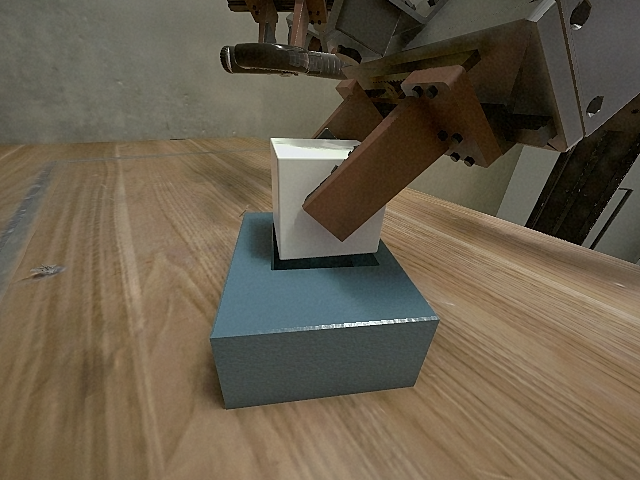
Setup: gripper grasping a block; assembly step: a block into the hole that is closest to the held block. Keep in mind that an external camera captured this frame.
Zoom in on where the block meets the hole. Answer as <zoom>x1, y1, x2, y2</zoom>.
<zoom>210, 90, 430, 310</zoom>
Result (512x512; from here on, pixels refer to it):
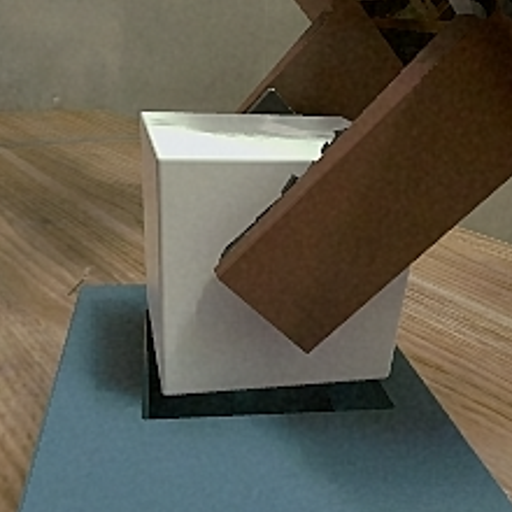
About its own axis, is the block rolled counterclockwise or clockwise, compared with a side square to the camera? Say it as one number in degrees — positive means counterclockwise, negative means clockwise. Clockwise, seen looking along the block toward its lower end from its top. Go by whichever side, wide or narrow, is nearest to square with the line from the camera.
15
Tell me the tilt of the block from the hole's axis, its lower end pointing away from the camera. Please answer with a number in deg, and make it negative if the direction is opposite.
1
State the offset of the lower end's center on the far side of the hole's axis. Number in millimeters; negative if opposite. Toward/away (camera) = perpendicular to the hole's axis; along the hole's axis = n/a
4.3
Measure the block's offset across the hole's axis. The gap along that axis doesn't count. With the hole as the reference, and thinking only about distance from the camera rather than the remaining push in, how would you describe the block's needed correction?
Closer to the camera
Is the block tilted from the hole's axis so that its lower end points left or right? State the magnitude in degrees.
0 degrees
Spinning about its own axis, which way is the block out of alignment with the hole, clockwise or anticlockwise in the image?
It's out anticlockwise.
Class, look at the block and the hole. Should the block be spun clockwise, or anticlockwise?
clockwise
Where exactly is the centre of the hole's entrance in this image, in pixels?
[254, 352]
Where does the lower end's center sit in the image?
[255, 334]
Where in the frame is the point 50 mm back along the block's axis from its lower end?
[268, 138]
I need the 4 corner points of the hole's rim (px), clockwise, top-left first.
[145, 309], [333, 306], [396, 408], [141, 420]
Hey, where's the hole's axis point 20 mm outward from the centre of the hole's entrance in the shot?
[258, 282]
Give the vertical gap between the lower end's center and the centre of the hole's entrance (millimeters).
3.3 mm
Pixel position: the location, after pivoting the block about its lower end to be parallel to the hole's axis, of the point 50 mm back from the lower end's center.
[267, 137]
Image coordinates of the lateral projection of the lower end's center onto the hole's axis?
[255, 341]
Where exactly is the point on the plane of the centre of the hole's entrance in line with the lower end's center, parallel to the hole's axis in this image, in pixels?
[255, 344]
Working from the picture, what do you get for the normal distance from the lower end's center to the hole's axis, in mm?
4.3 mm
